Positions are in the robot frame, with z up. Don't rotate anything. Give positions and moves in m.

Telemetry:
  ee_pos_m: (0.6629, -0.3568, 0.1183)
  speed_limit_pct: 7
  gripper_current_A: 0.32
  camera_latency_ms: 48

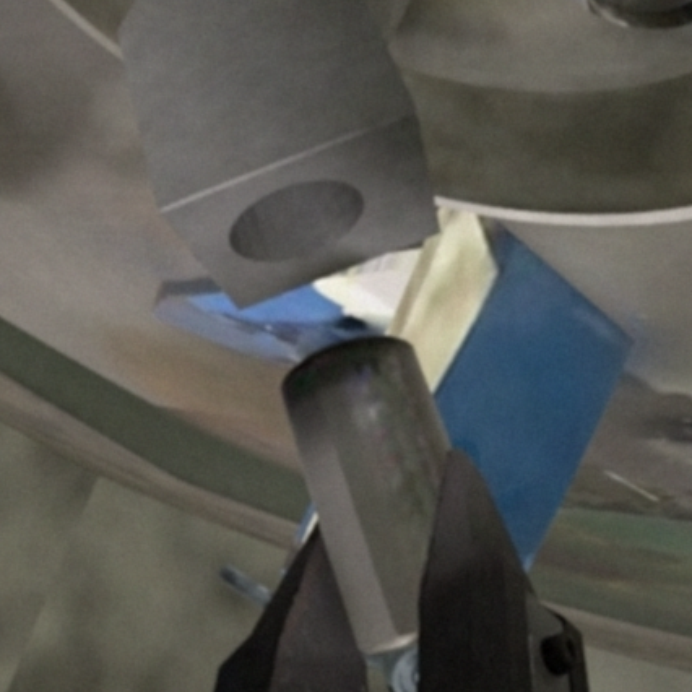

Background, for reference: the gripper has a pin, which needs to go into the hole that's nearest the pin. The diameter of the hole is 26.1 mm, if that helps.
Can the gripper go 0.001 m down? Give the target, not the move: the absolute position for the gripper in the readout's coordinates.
(0.6629, -0.3568, 0.1173)
